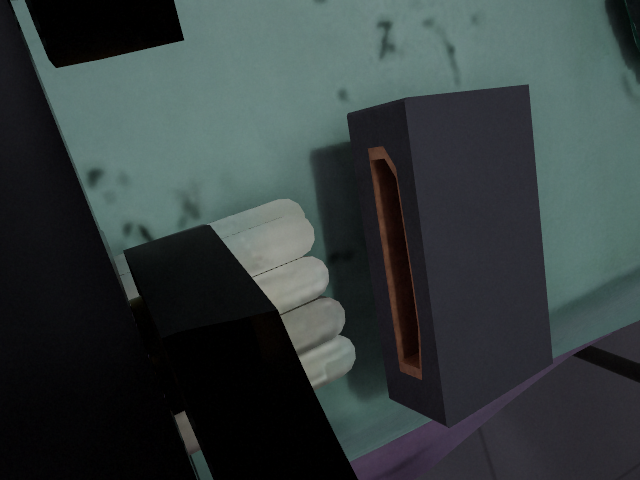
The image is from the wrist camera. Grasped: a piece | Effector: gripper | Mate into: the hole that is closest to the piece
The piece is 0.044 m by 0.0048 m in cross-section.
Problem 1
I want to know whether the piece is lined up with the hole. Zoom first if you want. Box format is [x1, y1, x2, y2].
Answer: [130, 100, 500, 470]
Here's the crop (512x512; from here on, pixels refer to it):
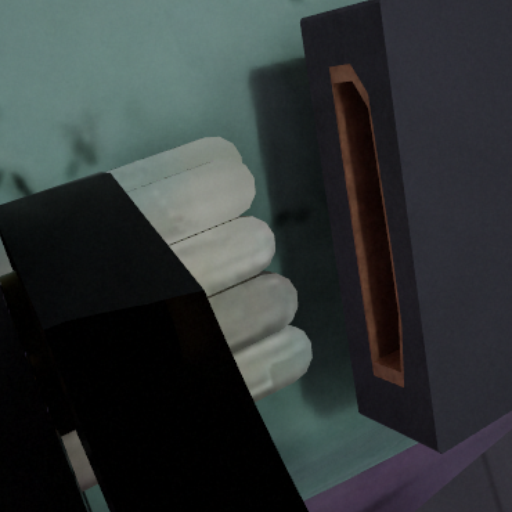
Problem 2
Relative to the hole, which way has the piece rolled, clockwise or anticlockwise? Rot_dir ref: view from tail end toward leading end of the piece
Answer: Anticlockwise
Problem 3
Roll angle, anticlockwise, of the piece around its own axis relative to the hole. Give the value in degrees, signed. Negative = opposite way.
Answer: +7
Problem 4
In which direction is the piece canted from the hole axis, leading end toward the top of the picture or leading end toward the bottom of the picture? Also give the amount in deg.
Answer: 4° up
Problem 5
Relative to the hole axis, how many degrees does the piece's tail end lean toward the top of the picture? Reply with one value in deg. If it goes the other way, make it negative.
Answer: -4
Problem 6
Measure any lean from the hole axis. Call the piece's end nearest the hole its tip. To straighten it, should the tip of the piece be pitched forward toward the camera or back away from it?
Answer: The tip should be pitched back away from the camera.
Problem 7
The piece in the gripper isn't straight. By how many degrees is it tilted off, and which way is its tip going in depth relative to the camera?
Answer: 11°, tip toward the camera
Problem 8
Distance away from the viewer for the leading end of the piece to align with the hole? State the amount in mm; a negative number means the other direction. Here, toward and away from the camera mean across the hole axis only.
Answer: -15.4
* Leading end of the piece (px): (277,250)
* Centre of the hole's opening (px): (370,230)
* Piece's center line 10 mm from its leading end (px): (225,272)
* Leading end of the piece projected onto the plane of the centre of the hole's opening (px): (314,238)
